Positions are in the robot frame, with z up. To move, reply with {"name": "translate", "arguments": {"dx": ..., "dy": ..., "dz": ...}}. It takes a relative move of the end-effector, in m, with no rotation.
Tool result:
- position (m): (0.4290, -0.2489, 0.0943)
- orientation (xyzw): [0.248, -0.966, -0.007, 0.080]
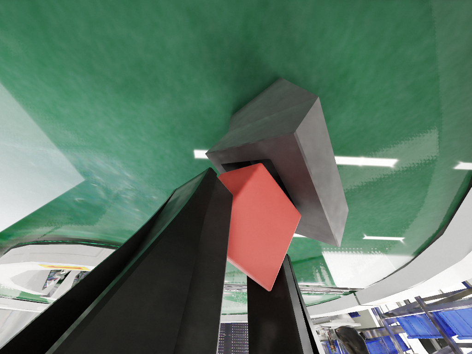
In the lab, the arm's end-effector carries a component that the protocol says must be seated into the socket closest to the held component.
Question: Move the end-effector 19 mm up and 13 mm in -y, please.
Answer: {"name": "translate", "arguments": {"dx": 0.0000, "dy": -0.0130, "dz": 0.0190}}
